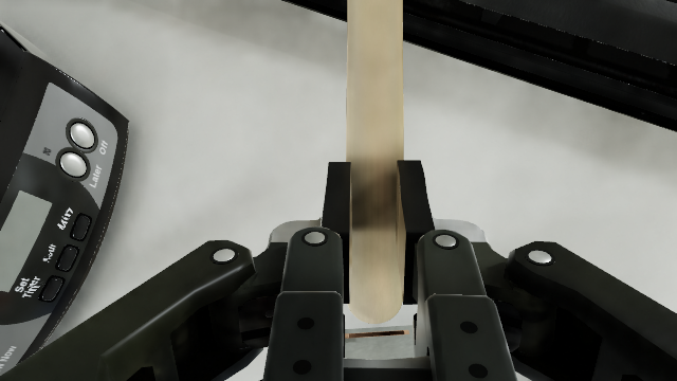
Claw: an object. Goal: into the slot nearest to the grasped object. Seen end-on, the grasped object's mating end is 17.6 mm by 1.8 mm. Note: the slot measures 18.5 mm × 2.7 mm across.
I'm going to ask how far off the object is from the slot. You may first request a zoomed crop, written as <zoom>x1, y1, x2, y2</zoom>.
<zoom>230, 101, 510, 381</zoom>
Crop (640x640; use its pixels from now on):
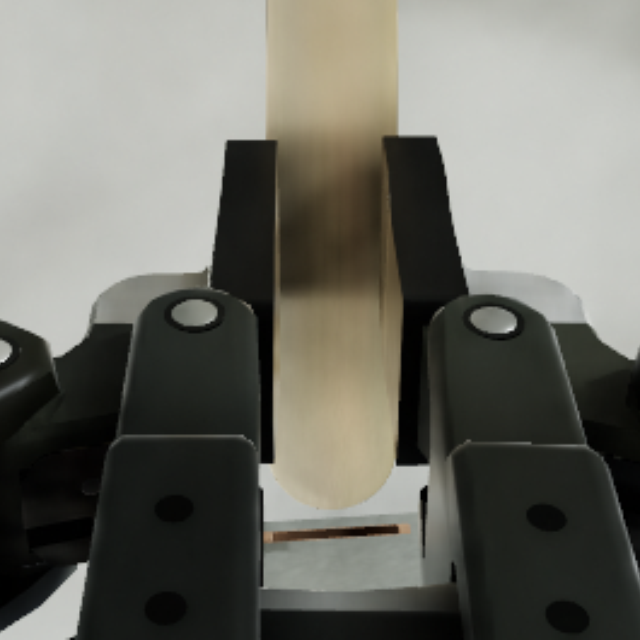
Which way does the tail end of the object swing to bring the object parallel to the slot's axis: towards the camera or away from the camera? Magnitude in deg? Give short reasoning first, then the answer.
If it were straight, the object would be seen about 62° from end-on
It's seen about 61° from end-on
Its tail end leans 62 - 61 = 1° towards the camera, so its leading end points away from the camera
=> Away, 1°
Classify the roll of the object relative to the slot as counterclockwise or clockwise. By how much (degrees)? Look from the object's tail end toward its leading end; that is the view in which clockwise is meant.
Counterclockwise, 1°
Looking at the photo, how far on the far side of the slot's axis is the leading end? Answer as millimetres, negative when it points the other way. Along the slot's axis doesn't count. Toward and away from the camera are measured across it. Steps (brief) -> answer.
Leading end at [331, 507], slot at [335, 533]
Gap along the axis ≈ 6.8 mm
Pushed straight in, it lands at [334, 551]
Its miss has a component of 18.4 px towards the camera
Scale that way ≈ 3.54 px/mm
Offset = 18.4 / 3.54 = 5.2 mm
=> -5.2
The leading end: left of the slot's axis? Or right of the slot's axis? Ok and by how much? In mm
Left, 0.3 mm
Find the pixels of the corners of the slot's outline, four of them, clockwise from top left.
[271, 532], [398, 524], [399, 533], [271, 541]
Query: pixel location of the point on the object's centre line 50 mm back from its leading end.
[332, 156]
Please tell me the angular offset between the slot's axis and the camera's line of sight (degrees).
61°
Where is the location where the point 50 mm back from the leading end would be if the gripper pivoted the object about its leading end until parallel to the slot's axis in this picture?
[304, 156]
